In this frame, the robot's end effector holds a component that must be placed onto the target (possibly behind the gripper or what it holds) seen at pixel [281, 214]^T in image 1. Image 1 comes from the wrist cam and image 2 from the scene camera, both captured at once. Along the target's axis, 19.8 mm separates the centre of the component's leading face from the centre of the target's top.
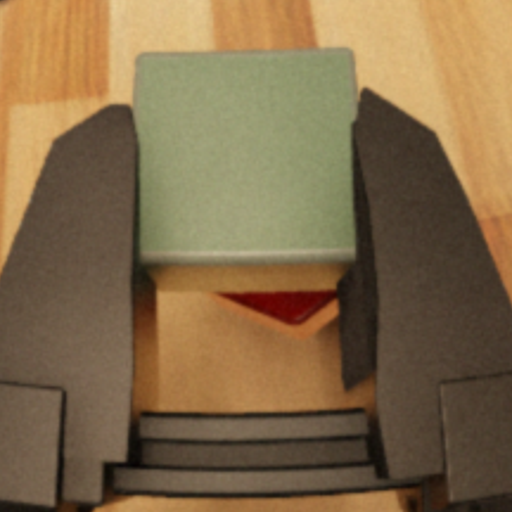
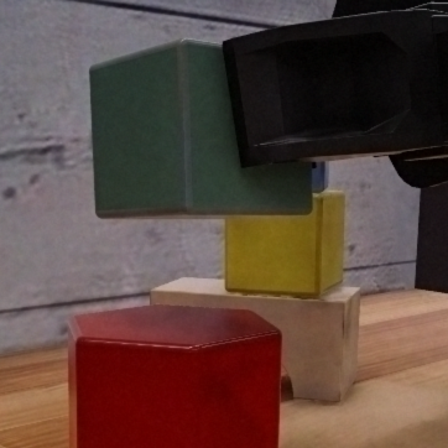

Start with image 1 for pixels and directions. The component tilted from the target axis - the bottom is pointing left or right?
Left

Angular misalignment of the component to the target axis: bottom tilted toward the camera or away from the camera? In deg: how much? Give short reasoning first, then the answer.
Bottom at (247, 205)
20 mm back along its center line: (243, 169)
If it were straight, that would be at (229, 164)
The difference has a component of 8.8 px toward the camera
At about 6.83 px/mm, that's 8.8 / 6.83 = 1.3 mm
Its rear end leans asin(1.3 / 20) = 4° that way, so its bottom points away from the camera
Answer: Away, 4°

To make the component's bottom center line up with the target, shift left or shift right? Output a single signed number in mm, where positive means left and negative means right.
-5.0

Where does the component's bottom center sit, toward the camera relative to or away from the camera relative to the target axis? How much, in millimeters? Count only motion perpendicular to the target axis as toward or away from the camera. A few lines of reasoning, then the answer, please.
Image 1: bottom at (247, 205), target at (281, 214)
Image 2: bottom at (202, 217), target at (173, 322)
Let g be the gap along the axis, d the offset away from image 1's camera, and s the offset to the right in image 1
s ≈ -5.0 mm
In image 1 it looks 3.0 mm out along the axis: 0.28 g + 0.96 d + 0.06 s = 3.0
In image 2 it looks 19.2 mm out along the axis: 0.98 g - 0.15 d + 0.11 s = 19.2
Solving: g = 19.8 mm, d = -2.3 mm
Answer: Toward, 2.3 mm
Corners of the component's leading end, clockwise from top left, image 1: (160, 123), (334, 119), (344, 290), (153, 292)
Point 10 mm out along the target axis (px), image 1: (277, 199)
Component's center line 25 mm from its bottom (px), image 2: (200, 77)
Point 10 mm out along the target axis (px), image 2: (173, 269)
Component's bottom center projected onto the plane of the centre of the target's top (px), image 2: (202, 323)
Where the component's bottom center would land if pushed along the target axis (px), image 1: (260, 234)

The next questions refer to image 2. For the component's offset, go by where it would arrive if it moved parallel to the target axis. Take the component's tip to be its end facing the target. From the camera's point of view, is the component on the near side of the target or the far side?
The near side.

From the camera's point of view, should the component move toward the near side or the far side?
Toward the far side.

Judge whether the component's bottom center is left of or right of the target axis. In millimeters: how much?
Right, 5.4 mm

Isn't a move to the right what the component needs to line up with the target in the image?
No
